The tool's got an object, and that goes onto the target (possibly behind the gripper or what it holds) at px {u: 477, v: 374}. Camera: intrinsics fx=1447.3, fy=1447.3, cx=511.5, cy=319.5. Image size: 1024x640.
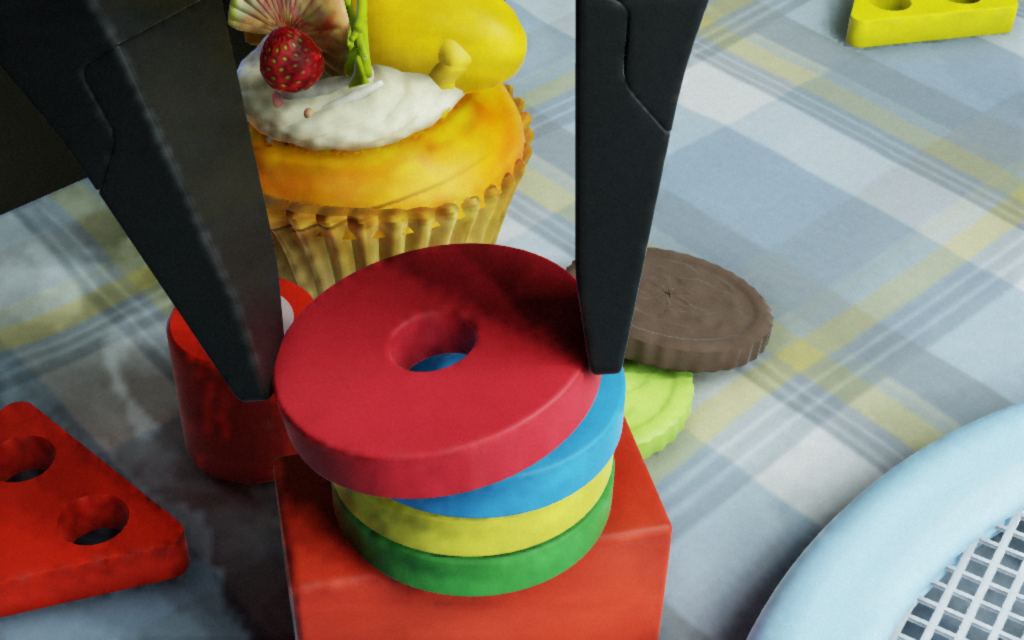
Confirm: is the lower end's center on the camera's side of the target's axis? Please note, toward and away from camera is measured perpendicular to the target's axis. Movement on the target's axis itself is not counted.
yes

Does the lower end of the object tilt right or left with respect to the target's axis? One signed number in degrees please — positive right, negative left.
11

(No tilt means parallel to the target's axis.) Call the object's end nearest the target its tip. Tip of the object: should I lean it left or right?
Left.

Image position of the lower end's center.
(443, 383)

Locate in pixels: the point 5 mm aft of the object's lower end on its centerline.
(436, 356)

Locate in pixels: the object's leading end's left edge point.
(286, 407)

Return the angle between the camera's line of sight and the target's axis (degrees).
49°

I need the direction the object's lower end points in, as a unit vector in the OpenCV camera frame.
[0.17, 0.77, 0.62]

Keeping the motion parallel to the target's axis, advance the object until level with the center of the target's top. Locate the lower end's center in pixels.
(444, 434)

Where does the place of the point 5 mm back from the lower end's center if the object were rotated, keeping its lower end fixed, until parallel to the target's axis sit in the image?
(442, 355)

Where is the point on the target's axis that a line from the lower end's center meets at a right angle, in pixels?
(477, 323)
